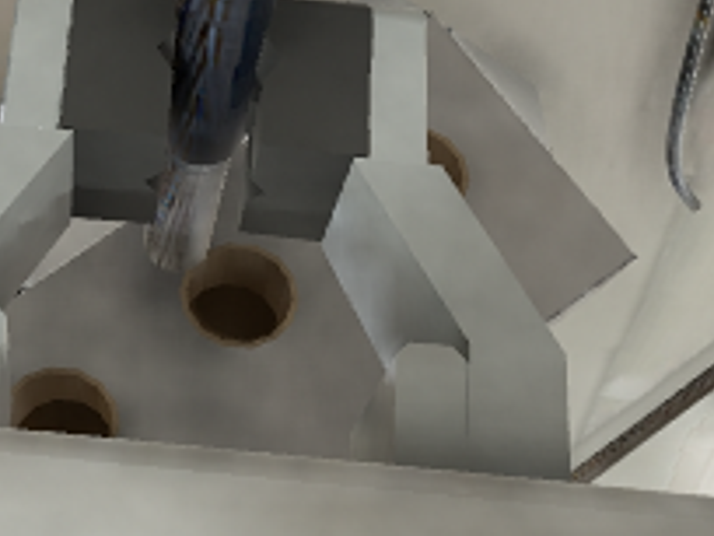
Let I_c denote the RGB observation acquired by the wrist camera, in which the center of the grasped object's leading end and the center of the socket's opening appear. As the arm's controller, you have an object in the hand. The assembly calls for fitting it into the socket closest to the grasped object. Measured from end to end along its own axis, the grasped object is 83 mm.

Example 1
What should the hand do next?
Swing the object's rear end 8° towards the camera, pivoting on its leading end. Move the object 8.8 mm right and 2.9 mm towards the camera. Then guide it straight in.

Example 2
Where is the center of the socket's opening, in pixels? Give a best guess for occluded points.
(239, 294)

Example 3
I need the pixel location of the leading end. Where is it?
(175, 247)

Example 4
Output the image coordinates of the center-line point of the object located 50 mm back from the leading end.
(207, 23)

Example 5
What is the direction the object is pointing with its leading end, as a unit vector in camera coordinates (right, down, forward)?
[-0.03, 0.42, 0.91]

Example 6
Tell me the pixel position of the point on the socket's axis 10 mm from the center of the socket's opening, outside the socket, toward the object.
(245, 273)

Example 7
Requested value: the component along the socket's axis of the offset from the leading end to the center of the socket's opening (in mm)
5.2 mm

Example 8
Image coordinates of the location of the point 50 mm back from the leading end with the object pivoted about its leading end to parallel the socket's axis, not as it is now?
(193, 90)
